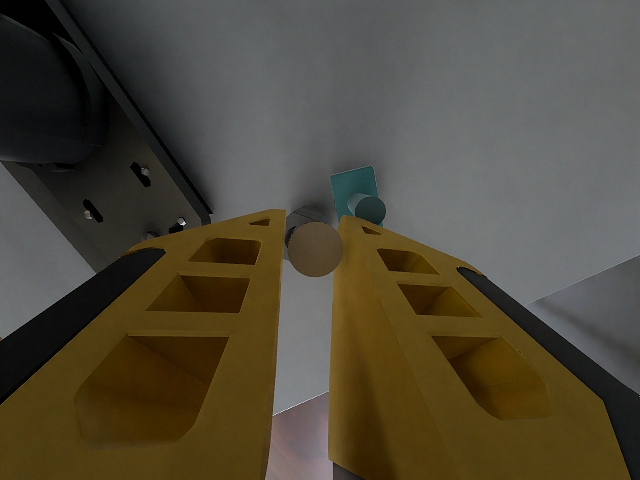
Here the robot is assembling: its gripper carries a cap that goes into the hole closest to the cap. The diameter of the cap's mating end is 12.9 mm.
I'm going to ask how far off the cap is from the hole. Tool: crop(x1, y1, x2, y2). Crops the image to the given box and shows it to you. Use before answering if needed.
crop(260, 190, 360, 290)
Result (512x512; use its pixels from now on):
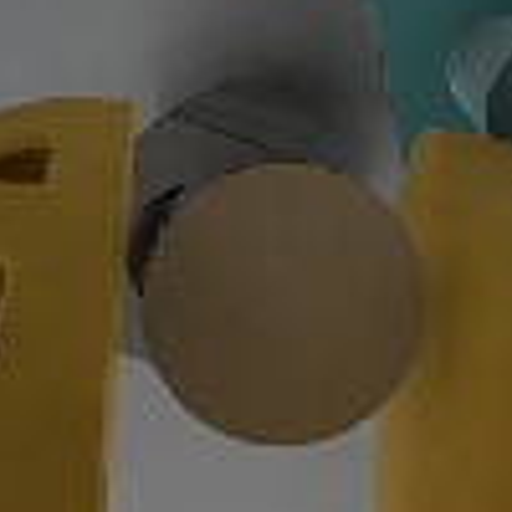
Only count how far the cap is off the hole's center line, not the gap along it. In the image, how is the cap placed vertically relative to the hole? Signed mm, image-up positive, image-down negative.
+2.0 mm
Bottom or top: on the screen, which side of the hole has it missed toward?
top
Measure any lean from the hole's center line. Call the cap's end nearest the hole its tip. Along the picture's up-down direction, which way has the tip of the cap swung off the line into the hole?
Downward
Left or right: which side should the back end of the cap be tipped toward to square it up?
Left
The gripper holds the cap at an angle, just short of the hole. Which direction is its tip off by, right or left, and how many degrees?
Left, 11.3 degrees
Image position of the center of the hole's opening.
(198, 256)
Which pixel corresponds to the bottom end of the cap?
(228, 240)
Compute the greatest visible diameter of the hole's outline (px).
149
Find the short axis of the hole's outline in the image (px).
142
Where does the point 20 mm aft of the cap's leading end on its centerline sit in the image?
(246, 261)
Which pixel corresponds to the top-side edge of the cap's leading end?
(226, 171)
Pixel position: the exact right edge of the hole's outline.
(272, 257)
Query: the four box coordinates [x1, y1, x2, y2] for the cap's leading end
[158, 171, 296, 309]
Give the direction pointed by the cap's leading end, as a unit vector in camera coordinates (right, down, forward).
[-0.14, -0.09, 0.99]
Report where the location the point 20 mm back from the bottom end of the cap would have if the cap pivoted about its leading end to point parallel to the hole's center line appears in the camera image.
(192, 301)
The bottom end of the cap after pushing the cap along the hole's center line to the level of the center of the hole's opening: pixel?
(231, 235)
